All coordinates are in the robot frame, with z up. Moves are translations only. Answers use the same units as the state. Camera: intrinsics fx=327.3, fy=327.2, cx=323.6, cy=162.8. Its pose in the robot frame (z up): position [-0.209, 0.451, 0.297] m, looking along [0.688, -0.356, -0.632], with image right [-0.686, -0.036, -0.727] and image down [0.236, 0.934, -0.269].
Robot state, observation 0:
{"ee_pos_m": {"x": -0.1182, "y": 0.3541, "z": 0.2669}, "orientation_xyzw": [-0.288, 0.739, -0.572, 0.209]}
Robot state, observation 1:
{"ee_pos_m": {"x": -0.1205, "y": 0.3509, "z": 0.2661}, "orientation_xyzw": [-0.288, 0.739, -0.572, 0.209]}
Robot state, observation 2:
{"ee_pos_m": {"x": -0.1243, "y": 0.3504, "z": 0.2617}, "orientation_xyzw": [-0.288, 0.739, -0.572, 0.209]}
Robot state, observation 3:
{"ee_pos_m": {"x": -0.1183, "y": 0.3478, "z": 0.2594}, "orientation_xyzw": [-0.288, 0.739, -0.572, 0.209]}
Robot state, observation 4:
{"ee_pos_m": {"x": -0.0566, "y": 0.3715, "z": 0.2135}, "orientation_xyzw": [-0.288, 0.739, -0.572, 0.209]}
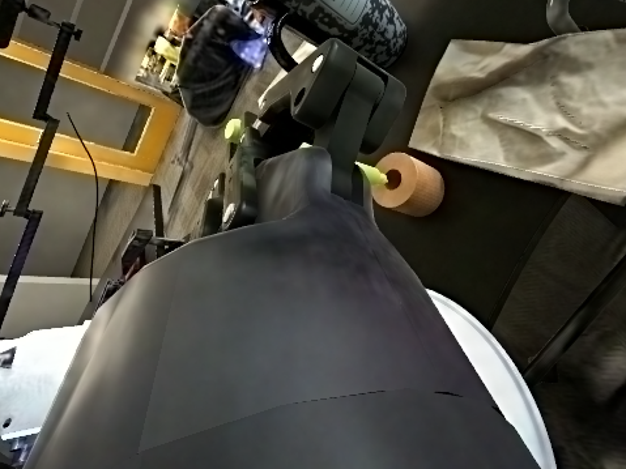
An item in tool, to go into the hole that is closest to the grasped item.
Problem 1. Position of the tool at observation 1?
{"x": -0.1205, "y": 0.3509, "z": 0.2661}
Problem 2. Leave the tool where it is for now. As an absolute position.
{"x": -0.0566, "y": 0.3715, "z": 0.2135}
